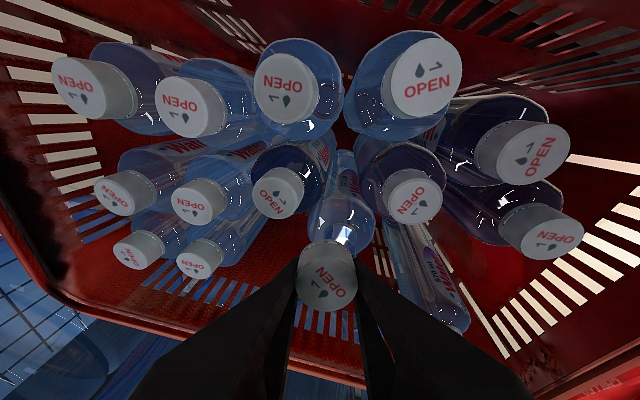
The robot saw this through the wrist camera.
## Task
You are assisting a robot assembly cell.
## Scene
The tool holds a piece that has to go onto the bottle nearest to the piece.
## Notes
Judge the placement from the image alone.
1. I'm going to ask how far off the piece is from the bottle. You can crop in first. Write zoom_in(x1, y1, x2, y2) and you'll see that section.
zoom_in(230, 140, 390, 300)
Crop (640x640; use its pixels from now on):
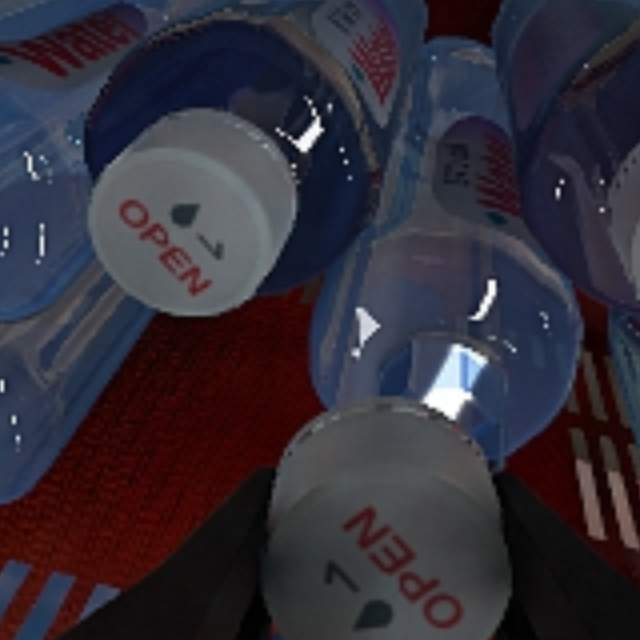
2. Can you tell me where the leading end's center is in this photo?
(383, 497)
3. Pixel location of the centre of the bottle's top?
(437, 443)
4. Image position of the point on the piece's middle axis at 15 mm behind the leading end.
(385, 560)
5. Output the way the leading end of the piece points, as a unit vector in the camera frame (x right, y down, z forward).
[0.01, -0.22, 0.98]
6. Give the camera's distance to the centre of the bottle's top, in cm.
14.7 cm
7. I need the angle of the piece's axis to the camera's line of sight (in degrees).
31°
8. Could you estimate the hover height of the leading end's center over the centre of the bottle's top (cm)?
2.7 cm
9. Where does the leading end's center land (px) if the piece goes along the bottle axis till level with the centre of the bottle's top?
(397, 385)
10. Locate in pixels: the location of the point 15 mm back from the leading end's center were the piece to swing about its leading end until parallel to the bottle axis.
(372, 582)
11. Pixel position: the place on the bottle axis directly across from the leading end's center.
(432, 562)
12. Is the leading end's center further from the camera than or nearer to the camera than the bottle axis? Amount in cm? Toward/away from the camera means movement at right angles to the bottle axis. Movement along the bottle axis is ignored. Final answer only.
Nearer, 1.2 cm
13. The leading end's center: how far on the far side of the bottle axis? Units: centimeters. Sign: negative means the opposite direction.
-1.2
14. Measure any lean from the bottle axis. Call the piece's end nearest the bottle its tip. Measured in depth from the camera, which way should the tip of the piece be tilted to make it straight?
Toward the camera
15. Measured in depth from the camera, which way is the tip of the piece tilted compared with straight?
Away from the camera
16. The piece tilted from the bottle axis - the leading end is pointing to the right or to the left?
Left
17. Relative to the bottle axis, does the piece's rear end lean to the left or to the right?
Right
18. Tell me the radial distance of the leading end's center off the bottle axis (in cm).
1.5 cm
